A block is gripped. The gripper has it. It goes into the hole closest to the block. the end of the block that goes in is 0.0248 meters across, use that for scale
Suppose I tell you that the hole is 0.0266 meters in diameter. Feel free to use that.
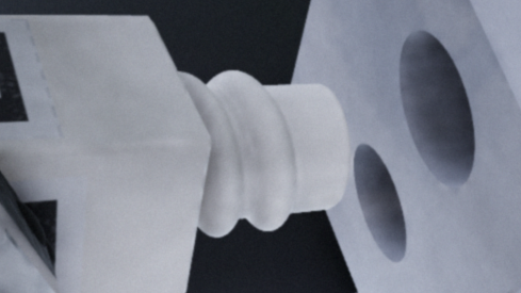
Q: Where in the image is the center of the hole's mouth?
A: (434, 110)
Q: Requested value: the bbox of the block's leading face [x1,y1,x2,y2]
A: [297, 83, 352, 209]
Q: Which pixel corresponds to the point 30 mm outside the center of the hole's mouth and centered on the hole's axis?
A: (264, 159)
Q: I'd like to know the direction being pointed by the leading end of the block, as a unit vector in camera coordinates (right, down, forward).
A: [0.88, -0.12, 0.46]
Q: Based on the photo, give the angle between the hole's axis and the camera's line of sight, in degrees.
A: 66
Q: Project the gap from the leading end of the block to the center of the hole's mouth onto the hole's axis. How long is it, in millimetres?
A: 20.1 mm
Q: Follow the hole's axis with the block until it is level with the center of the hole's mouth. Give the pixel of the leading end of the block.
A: (434, 114)
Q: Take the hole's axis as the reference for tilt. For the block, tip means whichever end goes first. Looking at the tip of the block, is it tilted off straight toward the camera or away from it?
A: Away
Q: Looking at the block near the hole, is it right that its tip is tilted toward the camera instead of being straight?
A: No
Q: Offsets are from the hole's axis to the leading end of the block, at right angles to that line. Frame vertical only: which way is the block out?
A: Toward the bottom
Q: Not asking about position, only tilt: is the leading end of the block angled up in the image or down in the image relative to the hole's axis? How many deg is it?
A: 11 degrees down
